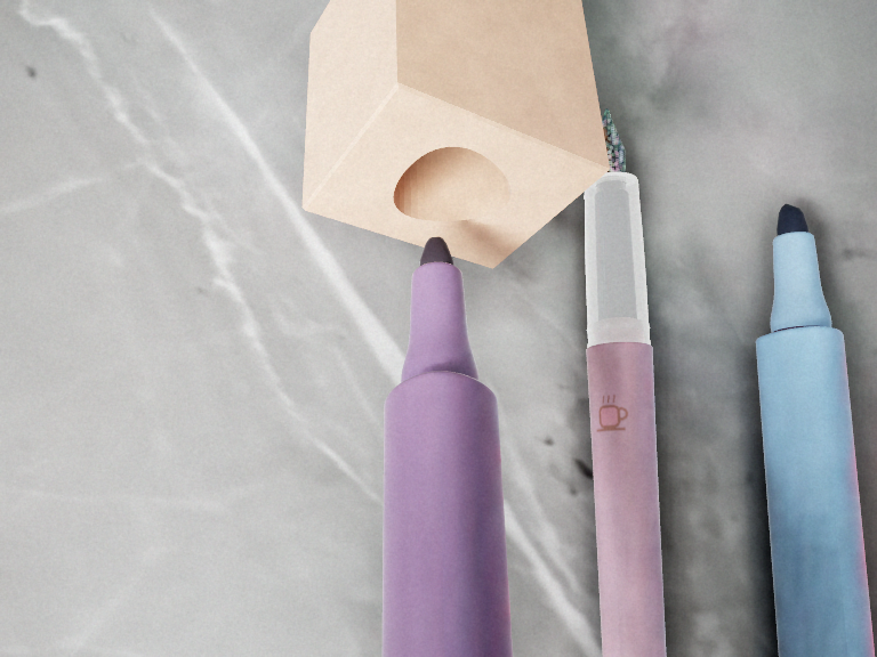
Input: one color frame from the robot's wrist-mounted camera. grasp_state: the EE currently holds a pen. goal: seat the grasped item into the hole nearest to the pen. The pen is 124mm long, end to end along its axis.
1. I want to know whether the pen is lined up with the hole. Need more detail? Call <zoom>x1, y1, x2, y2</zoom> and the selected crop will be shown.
<zoom>190, 80, 710, 600</zoom>
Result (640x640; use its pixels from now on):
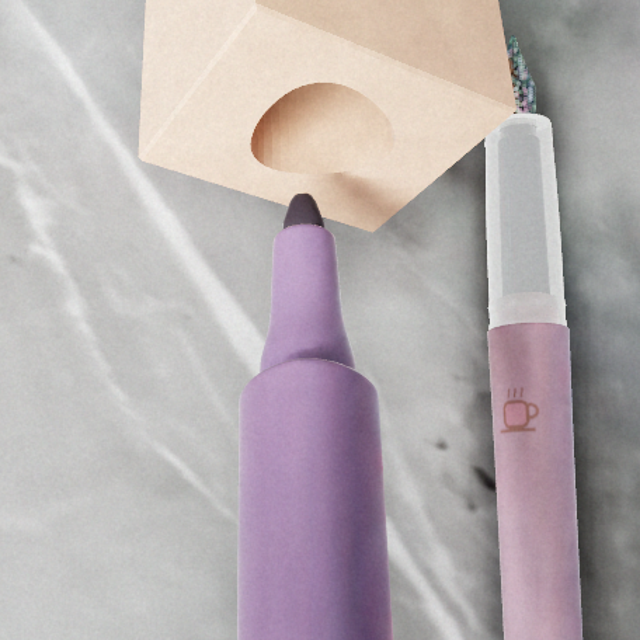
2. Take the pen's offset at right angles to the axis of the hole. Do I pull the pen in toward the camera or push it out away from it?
Pull it in toward the camera, 3.7 mm.
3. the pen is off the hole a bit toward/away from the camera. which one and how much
away, 3.7 mm
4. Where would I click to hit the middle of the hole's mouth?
(322, 134)
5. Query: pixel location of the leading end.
(303, 191)
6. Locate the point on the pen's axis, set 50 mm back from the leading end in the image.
(314, 608)
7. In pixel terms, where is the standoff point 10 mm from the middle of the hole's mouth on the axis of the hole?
(326, 202)
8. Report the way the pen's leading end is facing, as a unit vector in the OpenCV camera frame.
[-0.02, -0.88, 0.48]
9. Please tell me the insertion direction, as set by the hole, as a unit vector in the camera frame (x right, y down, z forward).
[-0.04, -0.88, 0.48]
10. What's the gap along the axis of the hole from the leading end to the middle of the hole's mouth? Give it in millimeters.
5.7 mm
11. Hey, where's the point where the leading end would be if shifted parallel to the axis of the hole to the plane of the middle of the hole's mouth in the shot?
(301, 153)
